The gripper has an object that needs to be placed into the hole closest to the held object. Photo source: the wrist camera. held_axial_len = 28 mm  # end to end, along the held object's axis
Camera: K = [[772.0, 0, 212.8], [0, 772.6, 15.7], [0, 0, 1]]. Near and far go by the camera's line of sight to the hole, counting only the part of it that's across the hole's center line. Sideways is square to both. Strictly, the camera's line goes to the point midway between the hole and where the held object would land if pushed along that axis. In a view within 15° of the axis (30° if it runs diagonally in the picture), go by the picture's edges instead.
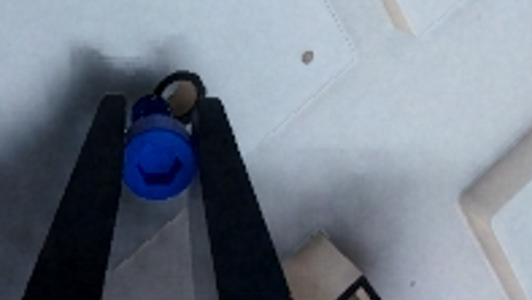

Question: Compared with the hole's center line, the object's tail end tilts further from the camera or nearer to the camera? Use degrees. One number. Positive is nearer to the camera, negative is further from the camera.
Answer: +20
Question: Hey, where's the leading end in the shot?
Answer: (151, 113)
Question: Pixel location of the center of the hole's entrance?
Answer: (179, 99)
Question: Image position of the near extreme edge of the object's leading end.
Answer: (138, 98)
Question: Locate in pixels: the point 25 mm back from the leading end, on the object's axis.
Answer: (156, 157)
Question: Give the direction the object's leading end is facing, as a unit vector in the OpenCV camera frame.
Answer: [-0.11, -0.18, 0.98]
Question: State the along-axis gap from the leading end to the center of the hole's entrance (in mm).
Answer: 2.6 mm
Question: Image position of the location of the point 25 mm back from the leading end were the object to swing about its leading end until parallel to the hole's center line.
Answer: (203, 172)
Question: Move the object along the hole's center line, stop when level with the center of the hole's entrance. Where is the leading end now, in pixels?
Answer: (146, 108)
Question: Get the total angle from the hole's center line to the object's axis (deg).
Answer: 22°
